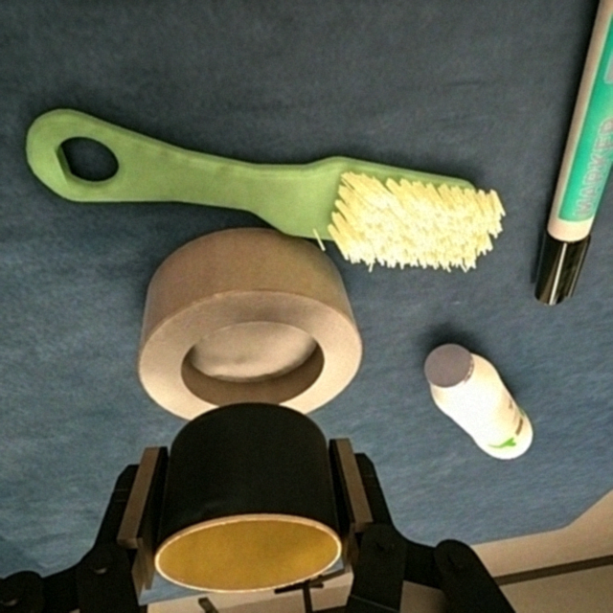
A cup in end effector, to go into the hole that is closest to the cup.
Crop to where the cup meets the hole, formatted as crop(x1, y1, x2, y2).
crop(70, 273, 410, 613)
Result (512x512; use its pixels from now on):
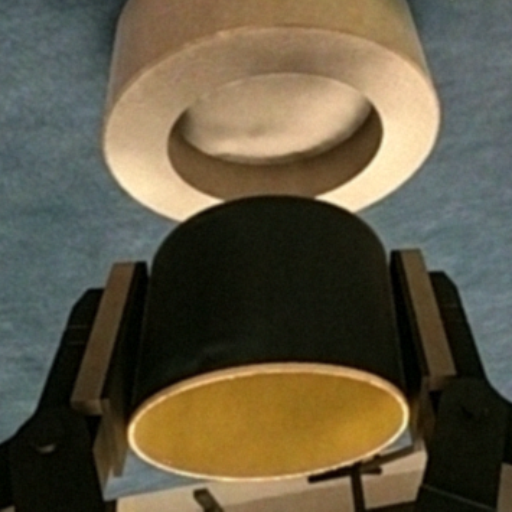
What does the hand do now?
Tilt the cup's back end 3° right and 4° away from the camera, pivoting on its leading end. Shift the cup 3.9 mm right and 4.2 mm toward the camera. Then push it straight in.
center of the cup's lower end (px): (271, 254)
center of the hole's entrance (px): (278, 146)
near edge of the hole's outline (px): (273, 73)
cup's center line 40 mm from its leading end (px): (271, 425)
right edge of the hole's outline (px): (383, 136)
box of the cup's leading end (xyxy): [163, 188, 375, 307]
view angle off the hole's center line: 53°
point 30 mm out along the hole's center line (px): (286, 244)
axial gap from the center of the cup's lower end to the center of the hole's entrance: 29.9 mm
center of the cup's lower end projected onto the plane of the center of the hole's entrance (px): (264, 156)
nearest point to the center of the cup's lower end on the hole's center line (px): (286, 243)
